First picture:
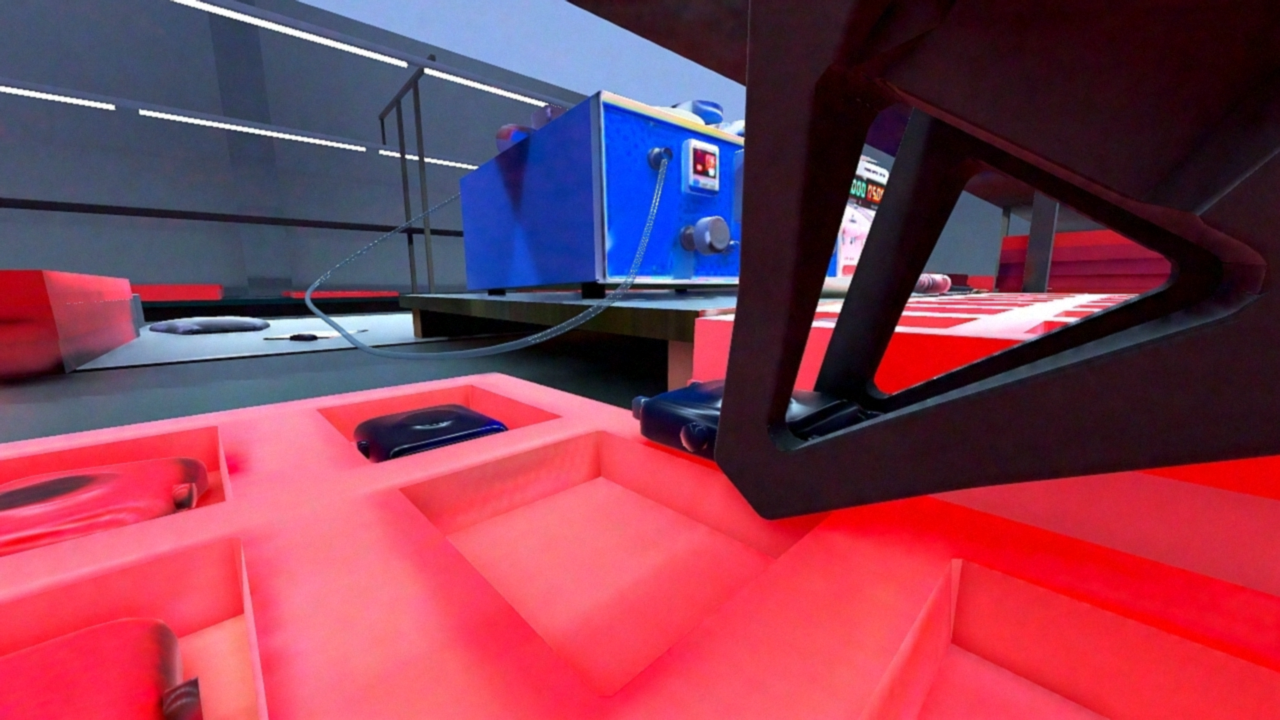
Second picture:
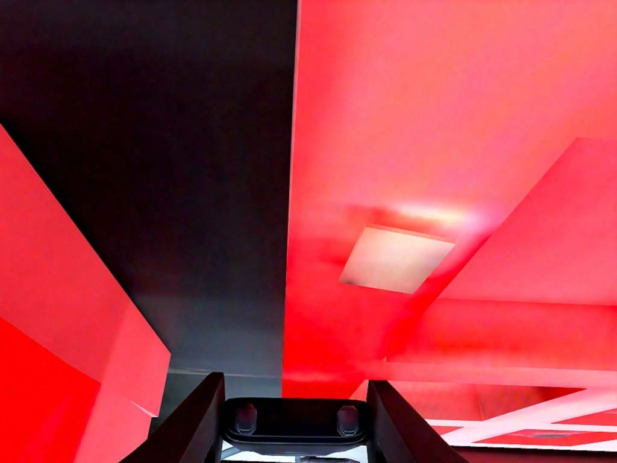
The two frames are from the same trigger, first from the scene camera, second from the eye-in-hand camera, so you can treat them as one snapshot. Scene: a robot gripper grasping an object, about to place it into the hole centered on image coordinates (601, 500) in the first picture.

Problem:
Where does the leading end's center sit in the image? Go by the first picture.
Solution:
(747, 437)
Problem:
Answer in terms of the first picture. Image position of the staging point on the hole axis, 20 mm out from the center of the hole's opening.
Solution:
(599, 388)
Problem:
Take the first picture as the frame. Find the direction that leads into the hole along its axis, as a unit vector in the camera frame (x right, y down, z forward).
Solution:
[0.01, 0.99, 0.17]
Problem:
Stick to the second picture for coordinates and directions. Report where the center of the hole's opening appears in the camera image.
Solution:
(435, 404)
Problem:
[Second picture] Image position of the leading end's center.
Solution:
(294, 409)
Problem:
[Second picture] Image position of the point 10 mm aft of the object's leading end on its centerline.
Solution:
(293, 452)
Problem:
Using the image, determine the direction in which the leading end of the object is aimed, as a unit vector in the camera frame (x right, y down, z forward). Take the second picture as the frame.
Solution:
[0.01, -0.88, 0.47]
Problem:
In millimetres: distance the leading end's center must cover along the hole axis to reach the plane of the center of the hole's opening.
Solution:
3 mm
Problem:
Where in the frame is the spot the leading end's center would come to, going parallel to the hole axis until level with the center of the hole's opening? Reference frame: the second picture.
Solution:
(295, 395)
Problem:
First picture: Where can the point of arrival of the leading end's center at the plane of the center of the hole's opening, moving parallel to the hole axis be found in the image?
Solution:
(746, 451)
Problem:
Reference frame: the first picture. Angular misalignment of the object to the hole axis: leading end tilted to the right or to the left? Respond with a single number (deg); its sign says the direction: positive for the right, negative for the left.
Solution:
2
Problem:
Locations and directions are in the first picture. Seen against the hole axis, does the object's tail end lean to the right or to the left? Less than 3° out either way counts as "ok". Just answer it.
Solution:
ok
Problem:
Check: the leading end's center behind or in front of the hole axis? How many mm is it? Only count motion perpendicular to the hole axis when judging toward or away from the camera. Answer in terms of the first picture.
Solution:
behind, 26 mm
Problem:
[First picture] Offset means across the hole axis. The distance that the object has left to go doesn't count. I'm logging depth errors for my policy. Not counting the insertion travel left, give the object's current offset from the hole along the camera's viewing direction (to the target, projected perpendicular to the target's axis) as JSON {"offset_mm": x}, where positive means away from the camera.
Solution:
{"offset_mm": 26}
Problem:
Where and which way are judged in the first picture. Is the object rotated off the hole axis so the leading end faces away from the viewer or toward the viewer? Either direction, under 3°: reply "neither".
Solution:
neither
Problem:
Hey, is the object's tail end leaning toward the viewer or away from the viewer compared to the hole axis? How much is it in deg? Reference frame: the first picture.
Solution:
0°
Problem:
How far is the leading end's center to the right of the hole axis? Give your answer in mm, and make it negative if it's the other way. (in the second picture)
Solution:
-37
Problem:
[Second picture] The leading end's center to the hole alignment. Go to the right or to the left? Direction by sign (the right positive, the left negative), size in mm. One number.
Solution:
37
